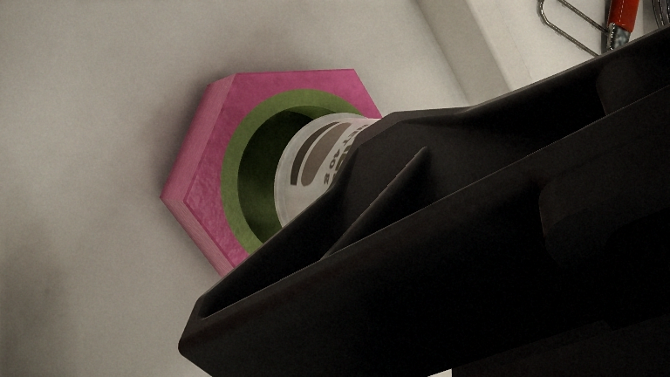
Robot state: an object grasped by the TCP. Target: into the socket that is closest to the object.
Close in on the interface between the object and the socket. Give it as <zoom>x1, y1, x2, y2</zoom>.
<zoom>150, 50, 470, 370</zoom>
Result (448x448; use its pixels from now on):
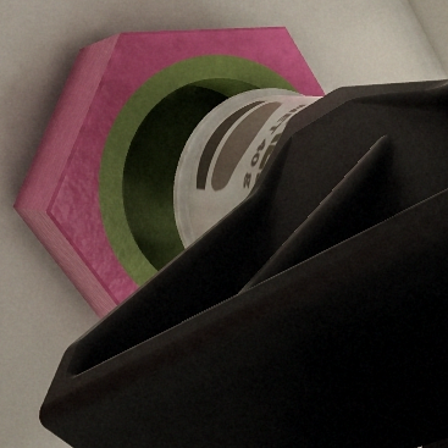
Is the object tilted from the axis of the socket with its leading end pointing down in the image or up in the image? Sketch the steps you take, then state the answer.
Leading end at (268, 194)
10 mm back along its center line: (292, 197)
If it were straight, that would be at (292, 195)
The difference has a component of 1.9 px down in the image
At about 4.82 px/mm, that's 1.9 / 4.82 = 0.4 mm
Its back end leans asin(0.4 / 10) = 2° that way, so its leading end points up in the image
Answer: Up
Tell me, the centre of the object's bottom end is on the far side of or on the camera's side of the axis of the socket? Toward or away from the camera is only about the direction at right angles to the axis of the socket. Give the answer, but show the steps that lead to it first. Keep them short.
Leading end at (268, 194), socket at (225, 186)
Gap along the axis ≈ 4.1 mm
Pushed straight in, it lands at (259, 193)
Its miss has a component of 34.2 px away from the camera
Scale that way ≈ 4.0 px/mm
Offset = 34.2 / 4.0 = 8.6 mm
Answer: Far side
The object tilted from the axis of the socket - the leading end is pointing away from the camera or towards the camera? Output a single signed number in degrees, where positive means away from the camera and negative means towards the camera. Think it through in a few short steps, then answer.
If it were straight, the object would be seen about 30° from end-on
It's seen about 31° from end-on
Its back end leans 31 - 30 = 1° away from the camera, so its leading end points towards the camera
Answer: -1
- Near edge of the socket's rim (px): (122, 182)
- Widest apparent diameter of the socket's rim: 216 px
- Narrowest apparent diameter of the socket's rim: 192 px
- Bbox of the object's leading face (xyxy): [172, 88, 353, 297]
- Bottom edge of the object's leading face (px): (261, 297)
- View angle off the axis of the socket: 27 degrees
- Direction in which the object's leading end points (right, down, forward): [-0.50, -0.06, 0.87]
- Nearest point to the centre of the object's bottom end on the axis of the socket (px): (233, 187)
